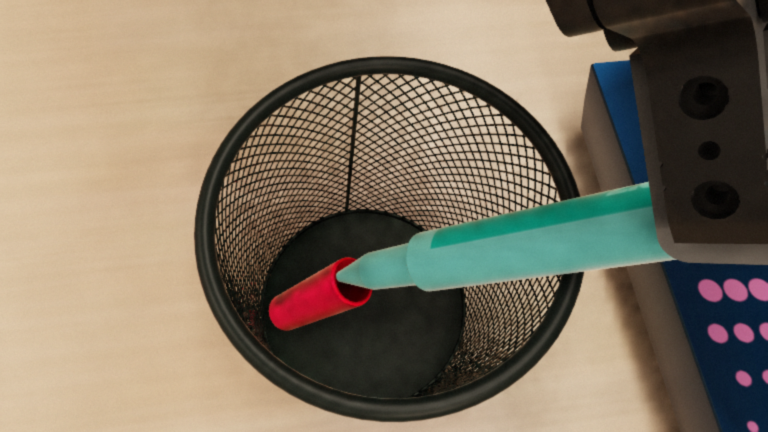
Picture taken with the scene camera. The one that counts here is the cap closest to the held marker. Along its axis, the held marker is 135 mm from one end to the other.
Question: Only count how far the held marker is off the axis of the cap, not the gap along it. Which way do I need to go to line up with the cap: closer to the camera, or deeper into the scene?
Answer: Deeper into the scene.
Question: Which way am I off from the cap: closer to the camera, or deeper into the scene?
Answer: Closer to the camera.
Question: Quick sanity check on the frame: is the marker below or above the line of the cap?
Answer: Above
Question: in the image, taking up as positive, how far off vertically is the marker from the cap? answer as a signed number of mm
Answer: +3 mm
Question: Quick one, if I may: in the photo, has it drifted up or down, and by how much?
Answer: Up, 3 mm
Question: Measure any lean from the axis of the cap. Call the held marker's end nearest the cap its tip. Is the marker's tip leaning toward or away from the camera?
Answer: It's leaning toward the camera.
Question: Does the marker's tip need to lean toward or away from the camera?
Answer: It needs to lean away from the camera.
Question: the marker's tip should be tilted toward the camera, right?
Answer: no
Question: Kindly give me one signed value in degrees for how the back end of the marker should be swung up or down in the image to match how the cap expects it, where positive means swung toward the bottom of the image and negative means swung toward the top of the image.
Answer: -10°
